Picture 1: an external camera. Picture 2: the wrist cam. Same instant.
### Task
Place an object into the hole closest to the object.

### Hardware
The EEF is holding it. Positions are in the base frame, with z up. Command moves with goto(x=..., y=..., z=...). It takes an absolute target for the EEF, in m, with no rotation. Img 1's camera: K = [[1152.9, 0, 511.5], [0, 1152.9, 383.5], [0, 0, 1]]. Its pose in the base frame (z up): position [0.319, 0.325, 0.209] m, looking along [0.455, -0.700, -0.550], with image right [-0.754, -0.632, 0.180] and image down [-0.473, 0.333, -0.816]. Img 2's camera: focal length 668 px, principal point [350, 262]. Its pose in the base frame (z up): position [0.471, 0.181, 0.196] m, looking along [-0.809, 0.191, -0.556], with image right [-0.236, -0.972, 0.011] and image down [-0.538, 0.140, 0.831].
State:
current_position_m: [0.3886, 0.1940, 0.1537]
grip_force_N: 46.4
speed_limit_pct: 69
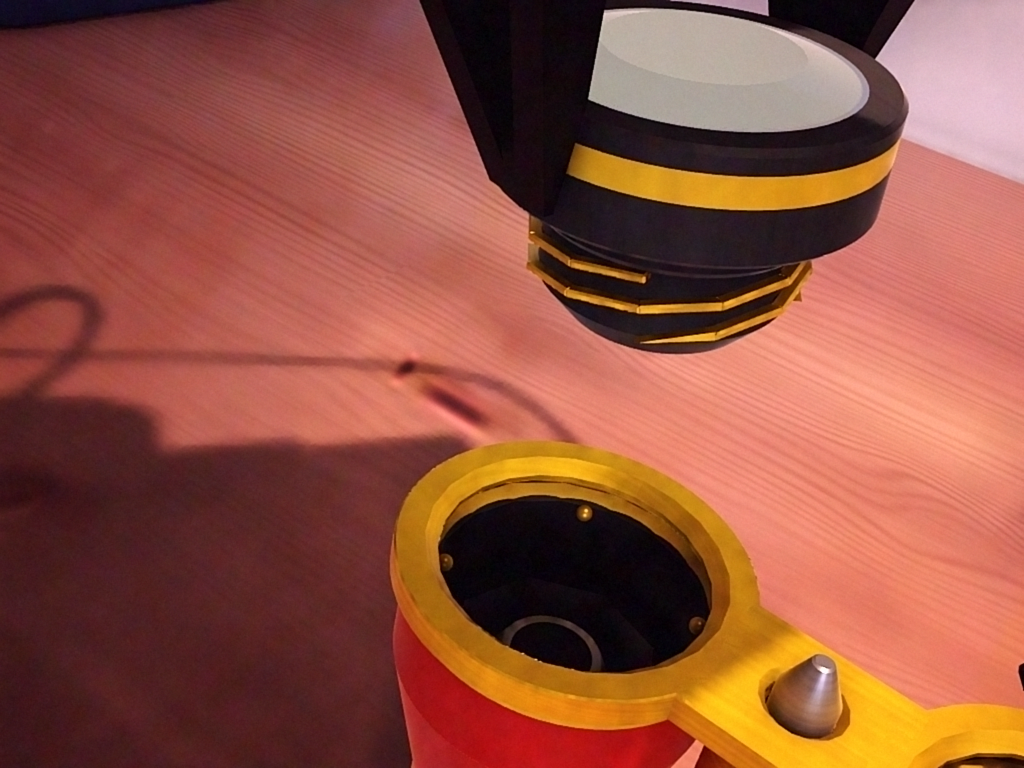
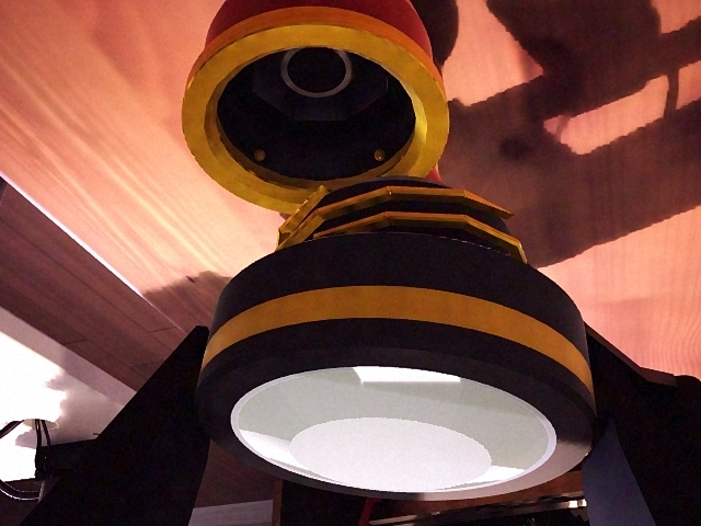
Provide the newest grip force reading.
46.4 N
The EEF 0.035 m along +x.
goto(x=0.4236, y=0.1940, z=0.1537)
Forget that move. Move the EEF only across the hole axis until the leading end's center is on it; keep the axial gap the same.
goto(x=0.3807, y=0.2112, z=0.1537)
